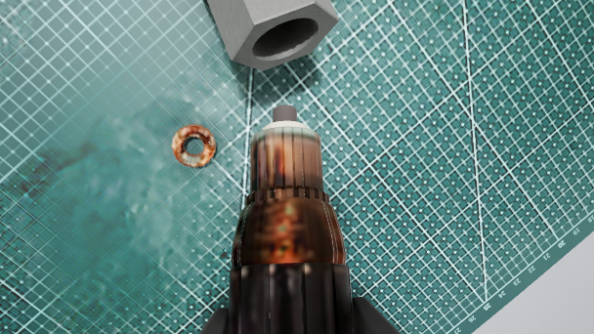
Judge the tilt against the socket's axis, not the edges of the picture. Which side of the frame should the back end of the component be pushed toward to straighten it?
Right
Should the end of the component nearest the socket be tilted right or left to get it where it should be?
left
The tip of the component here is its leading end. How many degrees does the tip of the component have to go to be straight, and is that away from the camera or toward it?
9°, toward the camera
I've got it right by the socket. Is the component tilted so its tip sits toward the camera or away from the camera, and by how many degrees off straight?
Tip away from the camera, 9°
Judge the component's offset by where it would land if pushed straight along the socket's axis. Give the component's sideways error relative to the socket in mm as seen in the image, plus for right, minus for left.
-7.9 mm
